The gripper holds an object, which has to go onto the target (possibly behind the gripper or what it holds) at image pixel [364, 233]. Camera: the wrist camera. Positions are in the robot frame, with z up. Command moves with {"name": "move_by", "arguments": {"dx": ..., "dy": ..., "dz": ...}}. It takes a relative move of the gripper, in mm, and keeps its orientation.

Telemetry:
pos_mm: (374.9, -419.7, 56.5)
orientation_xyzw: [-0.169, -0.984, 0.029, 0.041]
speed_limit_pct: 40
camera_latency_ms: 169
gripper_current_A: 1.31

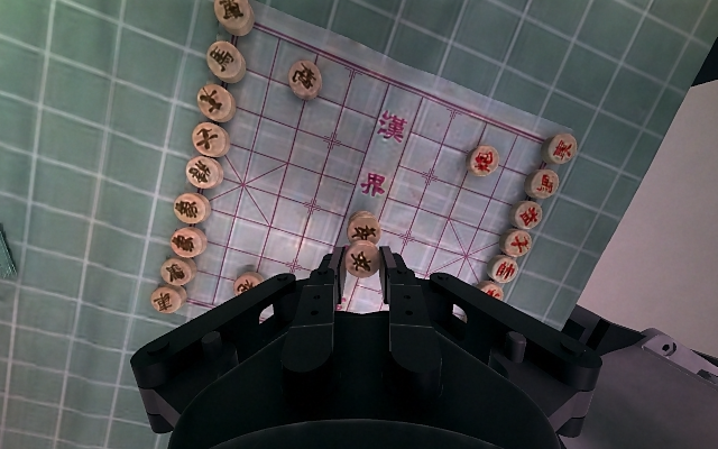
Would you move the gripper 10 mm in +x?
{"name": "move_by", "arguments": {"dx": 10.0, "dy": 0.0, "dz": 0.0}}
